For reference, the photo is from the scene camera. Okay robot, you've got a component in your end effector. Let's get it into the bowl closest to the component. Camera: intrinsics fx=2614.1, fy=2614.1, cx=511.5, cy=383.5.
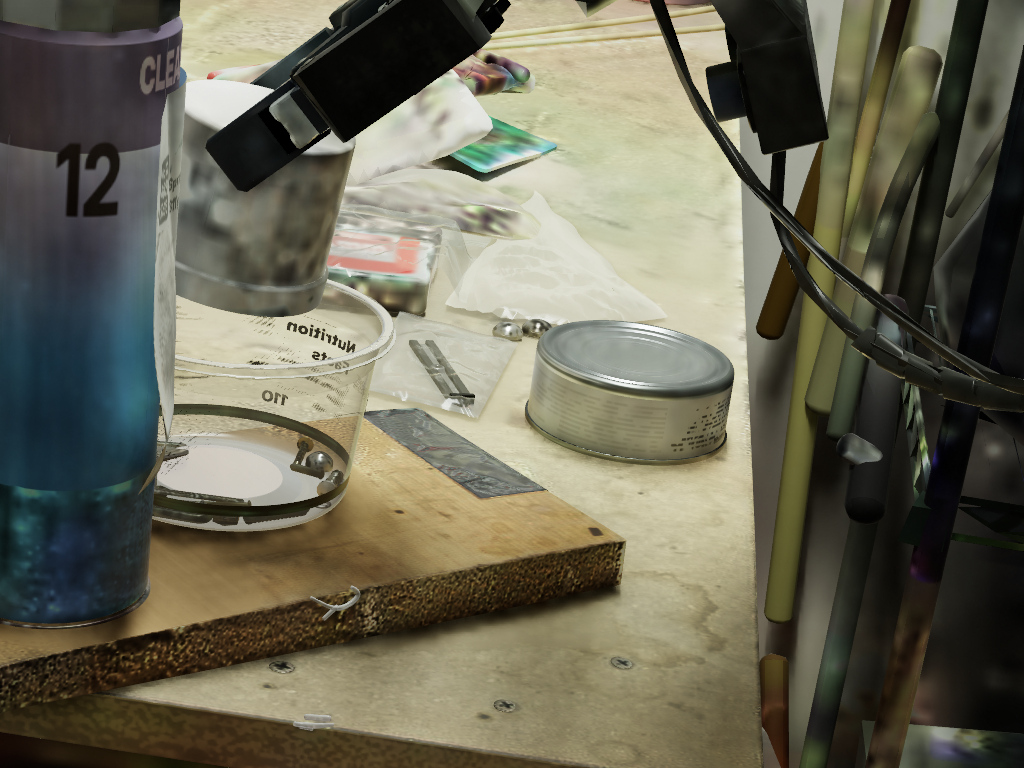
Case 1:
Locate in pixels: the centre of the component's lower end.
(223,271)
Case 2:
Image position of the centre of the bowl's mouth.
(232,310)
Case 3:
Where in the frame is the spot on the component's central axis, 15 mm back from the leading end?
(234,232)
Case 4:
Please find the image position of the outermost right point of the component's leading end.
(321,296)
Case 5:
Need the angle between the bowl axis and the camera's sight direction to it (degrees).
71
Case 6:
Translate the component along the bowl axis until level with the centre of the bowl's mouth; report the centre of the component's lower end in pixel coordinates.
(219,318)
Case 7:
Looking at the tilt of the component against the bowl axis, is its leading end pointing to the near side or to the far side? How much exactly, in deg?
3 deg to the far side
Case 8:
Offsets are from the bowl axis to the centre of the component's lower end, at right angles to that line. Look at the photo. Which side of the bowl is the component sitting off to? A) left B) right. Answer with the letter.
A
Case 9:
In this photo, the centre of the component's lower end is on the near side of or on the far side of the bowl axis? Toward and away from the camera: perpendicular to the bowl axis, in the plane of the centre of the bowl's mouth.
near side
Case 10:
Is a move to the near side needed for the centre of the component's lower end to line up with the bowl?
no
